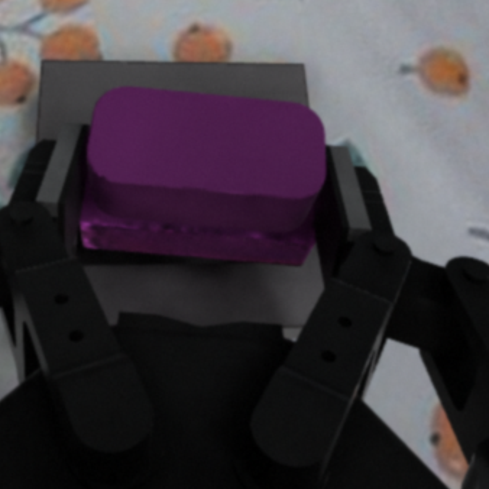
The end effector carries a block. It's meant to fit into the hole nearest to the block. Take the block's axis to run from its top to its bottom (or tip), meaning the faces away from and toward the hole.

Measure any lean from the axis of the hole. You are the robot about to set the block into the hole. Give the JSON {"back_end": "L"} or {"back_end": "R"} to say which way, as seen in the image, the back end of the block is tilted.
{"back_end": "L"}
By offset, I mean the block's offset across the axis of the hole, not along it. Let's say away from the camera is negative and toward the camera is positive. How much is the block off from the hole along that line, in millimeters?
+2 mm
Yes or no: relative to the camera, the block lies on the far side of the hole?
No
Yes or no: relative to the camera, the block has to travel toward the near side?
No
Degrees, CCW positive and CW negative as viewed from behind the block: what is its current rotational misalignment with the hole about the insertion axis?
-7°
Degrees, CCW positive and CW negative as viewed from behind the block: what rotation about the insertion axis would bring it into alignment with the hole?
7°
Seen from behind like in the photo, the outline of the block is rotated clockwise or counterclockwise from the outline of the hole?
clockwise
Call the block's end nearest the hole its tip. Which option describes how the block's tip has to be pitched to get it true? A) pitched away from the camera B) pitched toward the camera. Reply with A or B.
A
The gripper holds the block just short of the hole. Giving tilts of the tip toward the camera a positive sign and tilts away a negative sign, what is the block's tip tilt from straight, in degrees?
+5°
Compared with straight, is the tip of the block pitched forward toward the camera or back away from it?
The tip is pitched forward toward the camera.
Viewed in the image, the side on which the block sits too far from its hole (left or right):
Right
